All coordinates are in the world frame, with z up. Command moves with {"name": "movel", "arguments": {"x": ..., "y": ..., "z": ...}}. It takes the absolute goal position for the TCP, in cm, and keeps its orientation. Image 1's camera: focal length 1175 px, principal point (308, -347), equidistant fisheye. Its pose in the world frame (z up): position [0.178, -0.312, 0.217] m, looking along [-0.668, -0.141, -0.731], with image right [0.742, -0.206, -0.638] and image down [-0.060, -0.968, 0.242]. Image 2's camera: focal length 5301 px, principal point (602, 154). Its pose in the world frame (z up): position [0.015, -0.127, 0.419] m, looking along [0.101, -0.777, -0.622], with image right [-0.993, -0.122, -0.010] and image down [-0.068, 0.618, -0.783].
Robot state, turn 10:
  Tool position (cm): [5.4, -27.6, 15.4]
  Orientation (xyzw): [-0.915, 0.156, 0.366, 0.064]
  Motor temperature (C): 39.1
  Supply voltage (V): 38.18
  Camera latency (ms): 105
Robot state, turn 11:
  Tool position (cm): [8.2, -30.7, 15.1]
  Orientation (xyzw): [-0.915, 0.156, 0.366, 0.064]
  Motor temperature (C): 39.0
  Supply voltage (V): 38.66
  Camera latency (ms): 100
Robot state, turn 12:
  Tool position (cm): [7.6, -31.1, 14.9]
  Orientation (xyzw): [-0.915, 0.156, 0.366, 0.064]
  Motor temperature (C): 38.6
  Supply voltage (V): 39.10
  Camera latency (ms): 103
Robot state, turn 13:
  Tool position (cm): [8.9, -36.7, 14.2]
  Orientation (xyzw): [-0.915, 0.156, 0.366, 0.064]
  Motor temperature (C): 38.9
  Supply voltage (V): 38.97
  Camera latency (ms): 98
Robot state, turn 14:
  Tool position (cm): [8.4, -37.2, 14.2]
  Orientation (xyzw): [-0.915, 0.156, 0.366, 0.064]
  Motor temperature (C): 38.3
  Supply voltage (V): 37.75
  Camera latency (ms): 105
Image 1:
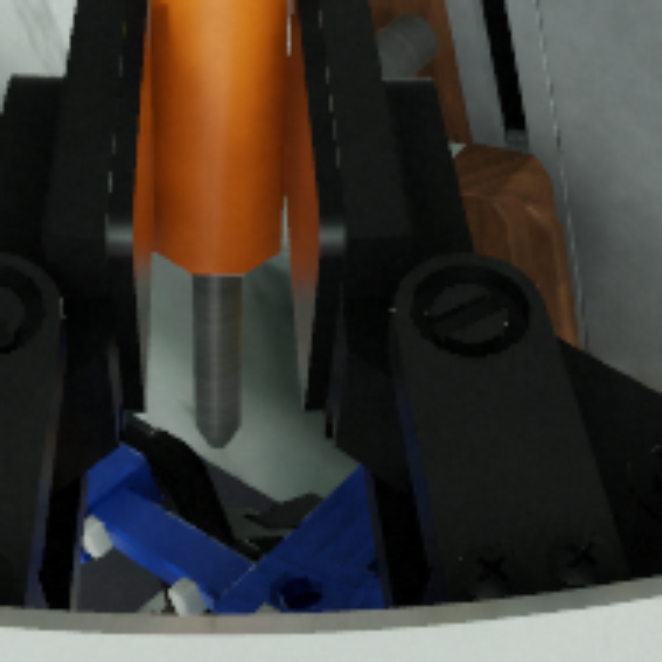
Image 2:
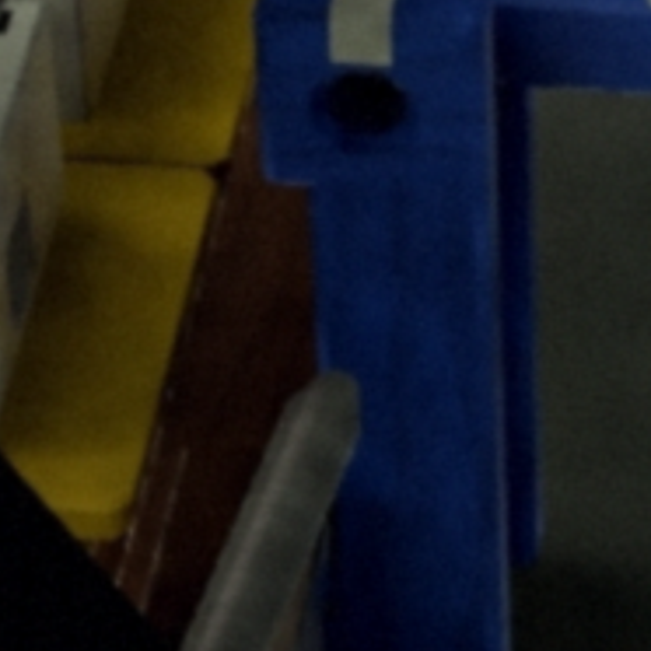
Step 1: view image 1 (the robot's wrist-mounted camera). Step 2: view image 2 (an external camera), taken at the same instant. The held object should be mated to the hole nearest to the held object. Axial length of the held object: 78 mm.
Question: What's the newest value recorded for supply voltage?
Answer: 37.75 V
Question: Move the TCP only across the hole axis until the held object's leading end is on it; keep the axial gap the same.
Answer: {"name": "movel", "arguments": {"x": 8.8, "y": -37.2, "z": 14.1}}
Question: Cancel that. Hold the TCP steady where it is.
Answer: {"name": "movel", "arguments": {"x": 8.4, "y": -37.2, "z": 14.2}}
